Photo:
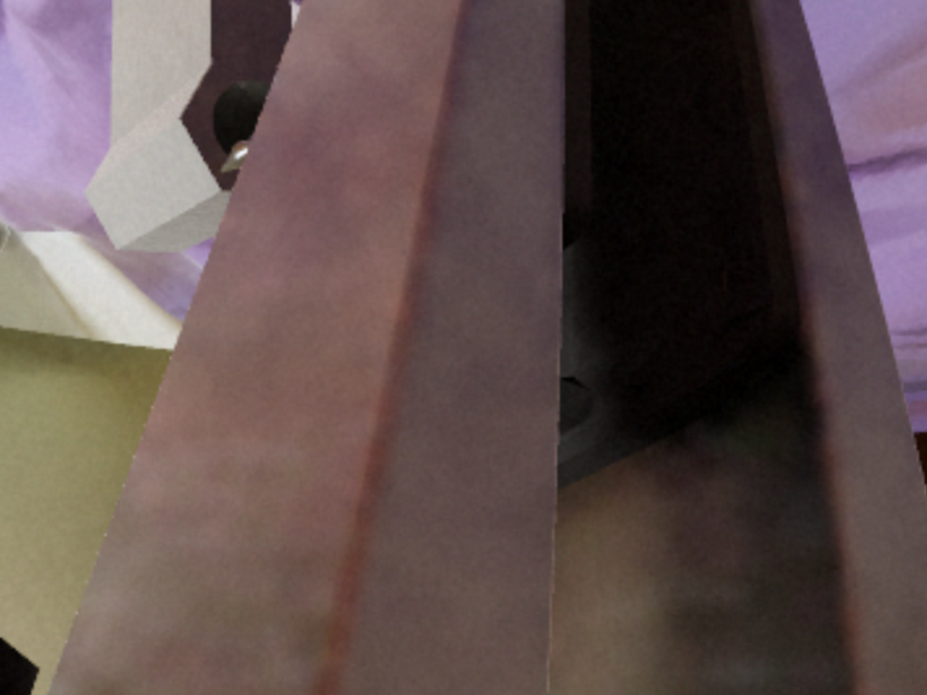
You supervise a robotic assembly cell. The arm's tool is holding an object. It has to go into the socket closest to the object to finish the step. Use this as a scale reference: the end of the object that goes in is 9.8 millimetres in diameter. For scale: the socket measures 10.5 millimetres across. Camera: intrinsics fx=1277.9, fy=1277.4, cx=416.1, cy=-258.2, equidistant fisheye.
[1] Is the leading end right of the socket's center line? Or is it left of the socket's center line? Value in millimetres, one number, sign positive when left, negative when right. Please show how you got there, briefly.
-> Leading end at (221, 171), socket at (256, 124)
Gap along the axis ≈ 2.8 mm
Pushed straight in, it lands at (213, 176)
Its miss has a component of 40.4 px left
Scale that way ≈ 8.51 px/mm
Offset = 40.4 / 8.51 = 4.7 mm
So: +4.7
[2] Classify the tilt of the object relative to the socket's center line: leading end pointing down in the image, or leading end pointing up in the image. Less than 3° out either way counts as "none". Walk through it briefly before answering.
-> Leading end at (221, 171)
10 mm back along its center line: (262, 140)
If it were straight, that would be at (254, 150)
The difference has a component of 12.1 px up in the image
At about 9.33 px/mm, that's 12.1 / 9.33 = 1.3 mm
Its tail end leans asin(1.3 / 10) = 7° that way, so its leading end points down in the image
So: Down
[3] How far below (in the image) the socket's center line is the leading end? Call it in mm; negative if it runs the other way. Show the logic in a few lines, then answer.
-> Leading end at (221, 171), socket at (256, 124)
Gap along the axis ≈ 2.8 mm
Pushed straight in, it lands at (213, 176)
Its miss has a component of 58.3 px down in the image
Scale that way ≈ 8.52 px/mm
Offset = 58.3 / 8.52 = 6.8 mm
So: +6.8
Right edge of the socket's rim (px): (299, 131)
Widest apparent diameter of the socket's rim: 93 px
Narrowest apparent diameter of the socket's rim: 83 px
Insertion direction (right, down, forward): [-0.46, 0.49, 0.74]
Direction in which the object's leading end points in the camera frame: [-0.53, 0.57, 0.62]
